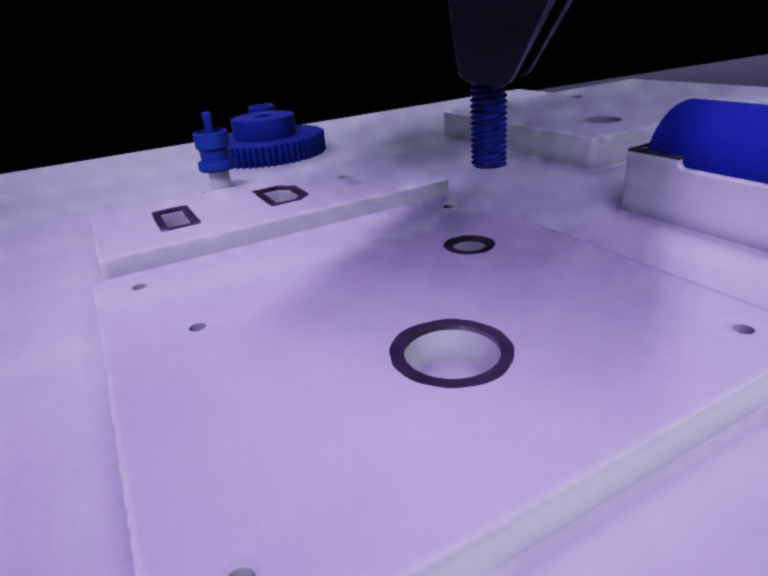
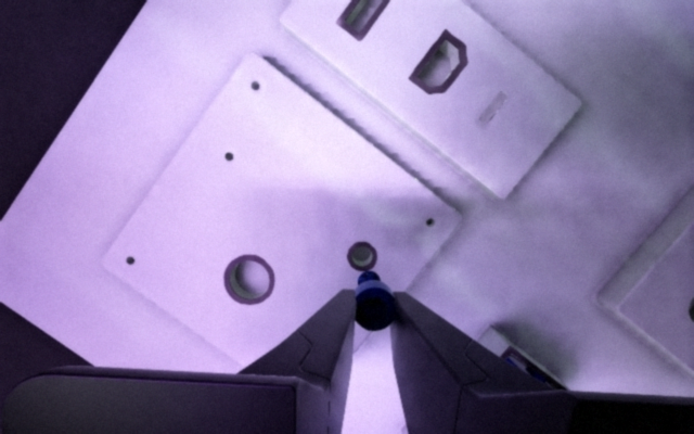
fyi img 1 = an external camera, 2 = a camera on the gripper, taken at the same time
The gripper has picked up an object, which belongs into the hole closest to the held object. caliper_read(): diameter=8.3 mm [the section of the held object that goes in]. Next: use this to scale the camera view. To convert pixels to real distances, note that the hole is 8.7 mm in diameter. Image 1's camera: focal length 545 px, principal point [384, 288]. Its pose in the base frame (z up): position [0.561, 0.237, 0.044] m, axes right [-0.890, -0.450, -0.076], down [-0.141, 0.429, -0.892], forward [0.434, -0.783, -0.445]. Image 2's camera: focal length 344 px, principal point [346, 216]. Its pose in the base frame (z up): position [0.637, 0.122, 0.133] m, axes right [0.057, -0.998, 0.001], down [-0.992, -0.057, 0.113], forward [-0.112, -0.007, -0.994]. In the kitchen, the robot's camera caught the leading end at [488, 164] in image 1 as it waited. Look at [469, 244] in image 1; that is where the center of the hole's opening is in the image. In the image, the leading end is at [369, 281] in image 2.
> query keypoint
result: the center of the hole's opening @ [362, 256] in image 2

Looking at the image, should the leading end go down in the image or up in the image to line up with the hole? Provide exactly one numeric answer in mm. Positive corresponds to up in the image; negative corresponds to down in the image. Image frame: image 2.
+4
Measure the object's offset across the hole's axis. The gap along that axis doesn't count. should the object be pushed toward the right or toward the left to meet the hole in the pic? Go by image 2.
toward the left
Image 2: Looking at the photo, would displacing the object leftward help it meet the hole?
Yes
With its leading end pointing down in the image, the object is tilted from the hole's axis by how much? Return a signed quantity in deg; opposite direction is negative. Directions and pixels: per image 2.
+1
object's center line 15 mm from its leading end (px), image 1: [488, 98]
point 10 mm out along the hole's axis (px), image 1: [468, 206]
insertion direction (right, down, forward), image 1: [0.08, 0.89, 0.44]
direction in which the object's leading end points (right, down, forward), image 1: [0.09, 0.89, 0.45]
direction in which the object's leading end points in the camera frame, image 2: [0.01, -0.10, 0.99]
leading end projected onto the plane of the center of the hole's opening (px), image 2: [365, 267]
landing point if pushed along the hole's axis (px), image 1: [488, 243]
